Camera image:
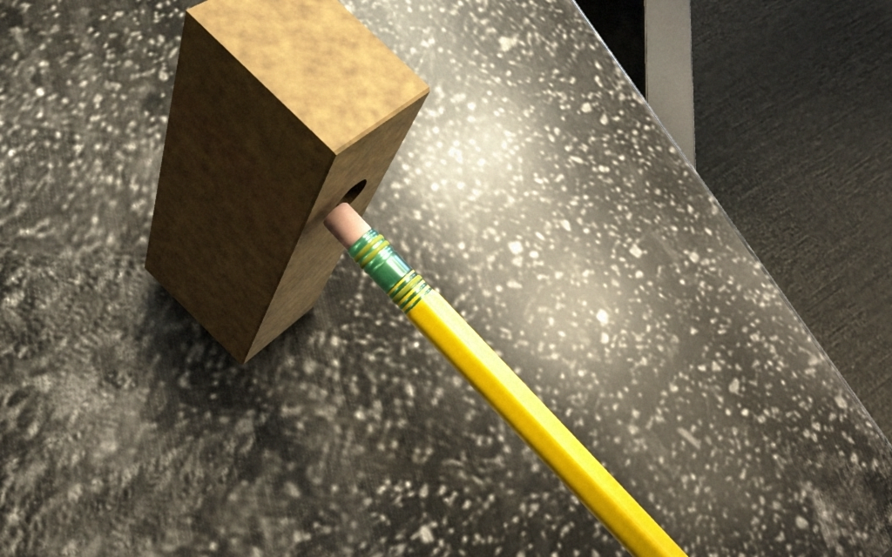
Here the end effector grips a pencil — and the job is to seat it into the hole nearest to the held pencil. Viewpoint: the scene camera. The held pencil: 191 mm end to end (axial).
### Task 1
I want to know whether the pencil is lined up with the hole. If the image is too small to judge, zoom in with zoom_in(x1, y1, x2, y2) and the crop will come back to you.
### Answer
zoom_in(260, 160, 470, 370)
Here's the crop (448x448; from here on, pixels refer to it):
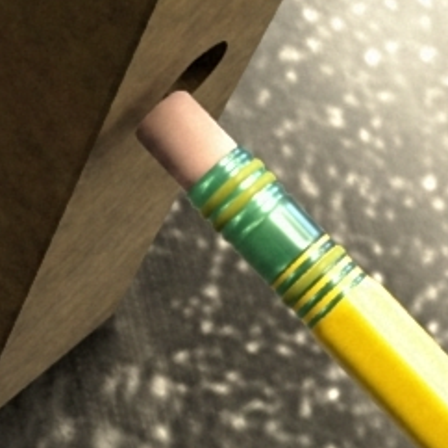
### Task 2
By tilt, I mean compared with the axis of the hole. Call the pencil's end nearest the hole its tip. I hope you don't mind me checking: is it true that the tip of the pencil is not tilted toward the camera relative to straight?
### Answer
No
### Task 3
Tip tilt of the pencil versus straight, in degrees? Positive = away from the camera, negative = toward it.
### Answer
-4.2°
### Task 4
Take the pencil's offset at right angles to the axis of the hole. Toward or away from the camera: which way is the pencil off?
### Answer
Toward the camera
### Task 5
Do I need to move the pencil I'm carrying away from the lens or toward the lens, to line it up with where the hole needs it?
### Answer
I need to move it away from the lens.
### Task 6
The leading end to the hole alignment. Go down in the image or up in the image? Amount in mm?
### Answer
Up, 4.6 mm
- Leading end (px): (157, 110)
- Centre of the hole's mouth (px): (193, 76)
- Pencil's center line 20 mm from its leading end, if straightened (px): (315, 265)
